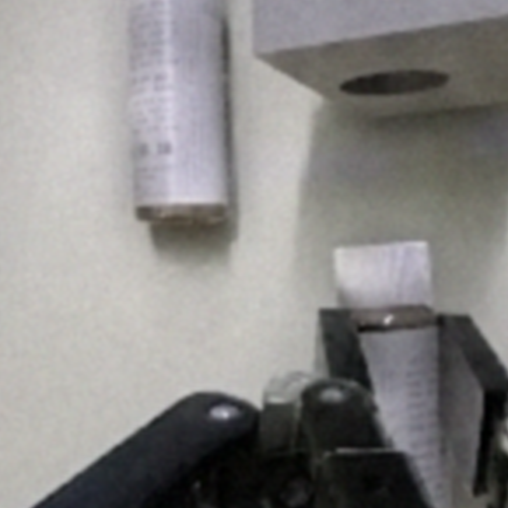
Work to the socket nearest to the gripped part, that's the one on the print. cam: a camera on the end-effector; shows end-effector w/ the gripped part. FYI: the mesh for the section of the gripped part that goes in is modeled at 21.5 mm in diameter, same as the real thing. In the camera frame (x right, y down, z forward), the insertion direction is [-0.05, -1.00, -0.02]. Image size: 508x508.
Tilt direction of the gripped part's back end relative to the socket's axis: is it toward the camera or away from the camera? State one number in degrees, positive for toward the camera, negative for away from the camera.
1

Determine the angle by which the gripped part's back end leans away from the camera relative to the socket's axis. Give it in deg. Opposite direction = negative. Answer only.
-1

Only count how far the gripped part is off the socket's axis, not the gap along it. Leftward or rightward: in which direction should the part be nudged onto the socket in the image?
Rightward

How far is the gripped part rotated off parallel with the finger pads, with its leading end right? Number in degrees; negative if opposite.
-6

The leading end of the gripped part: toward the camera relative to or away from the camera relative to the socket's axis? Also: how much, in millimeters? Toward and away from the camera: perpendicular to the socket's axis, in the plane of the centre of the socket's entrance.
Hard to tell from this view: somewhere between 0.0 mm and 15.0 mm away. I'd look again from closer, or from another side.
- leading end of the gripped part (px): (380, 245)
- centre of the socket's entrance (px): (394, 83)
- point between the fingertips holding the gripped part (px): (390, 353)
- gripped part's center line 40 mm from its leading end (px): (392, 421)
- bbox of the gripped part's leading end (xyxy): [334, 242, 427, 249]
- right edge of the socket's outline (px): (450, 79)
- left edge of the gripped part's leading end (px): (334, 249)
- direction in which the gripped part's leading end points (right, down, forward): [-0.07, -1.00, 0.01]

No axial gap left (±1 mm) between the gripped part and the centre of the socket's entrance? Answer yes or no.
no
